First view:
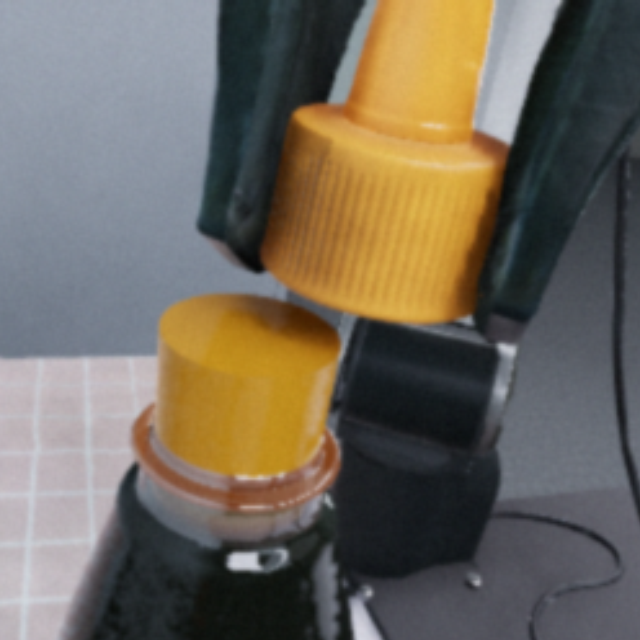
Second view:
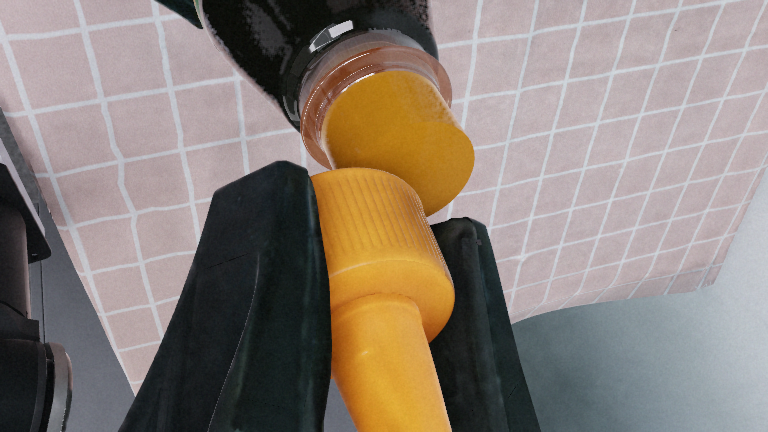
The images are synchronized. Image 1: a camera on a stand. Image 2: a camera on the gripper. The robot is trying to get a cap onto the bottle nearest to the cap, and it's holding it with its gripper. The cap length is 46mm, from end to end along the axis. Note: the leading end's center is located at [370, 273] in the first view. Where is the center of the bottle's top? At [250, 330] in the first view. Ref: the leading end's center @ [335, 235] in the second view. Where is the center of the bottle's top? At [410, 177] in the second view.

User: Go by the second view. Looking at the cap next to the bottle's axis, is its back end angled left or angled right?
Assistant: left
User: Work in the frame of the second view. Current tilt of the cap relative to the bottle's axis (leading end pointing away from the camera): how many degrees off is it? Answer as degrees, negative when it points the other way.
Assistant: 1
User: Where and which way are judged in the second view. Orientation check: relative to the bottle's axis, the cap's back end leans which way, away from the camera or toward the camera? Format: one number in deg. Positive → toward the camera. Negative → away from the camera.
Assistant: 1
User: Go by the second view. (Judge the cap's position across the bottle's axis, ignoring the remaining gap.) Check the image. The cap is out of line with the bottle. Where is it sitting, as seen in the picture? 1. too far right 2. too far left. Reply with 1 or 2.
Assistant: 2
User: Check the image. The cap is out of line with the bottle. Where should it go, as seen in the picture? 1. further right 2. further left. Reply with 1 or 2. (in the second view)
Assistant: 1
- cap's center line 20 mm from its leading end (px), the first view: [406, 128]
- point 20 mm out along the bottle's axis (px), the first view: [269, 189]
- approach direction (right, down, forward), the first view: [-0.11, 0.86, 0.50]
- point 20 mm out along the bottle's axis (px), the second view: [452, 255]
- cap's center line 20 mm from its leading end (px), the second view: [367, 326]
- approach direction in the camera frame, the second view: [-0.32, -0.69, 0.65]
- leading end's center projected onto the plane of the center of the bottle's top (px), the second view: [322, 203]
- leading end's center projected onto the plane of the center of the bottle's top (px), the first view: [359, 325]
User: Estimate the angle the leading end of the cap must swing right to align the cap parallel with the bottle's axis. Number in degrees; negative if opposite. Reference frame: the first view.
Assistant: 2
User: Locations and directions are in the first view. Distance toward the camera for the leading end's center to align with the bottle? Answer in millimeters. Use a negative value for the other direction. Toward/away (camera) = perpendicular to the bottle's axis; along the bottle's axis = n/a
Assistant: 7.6
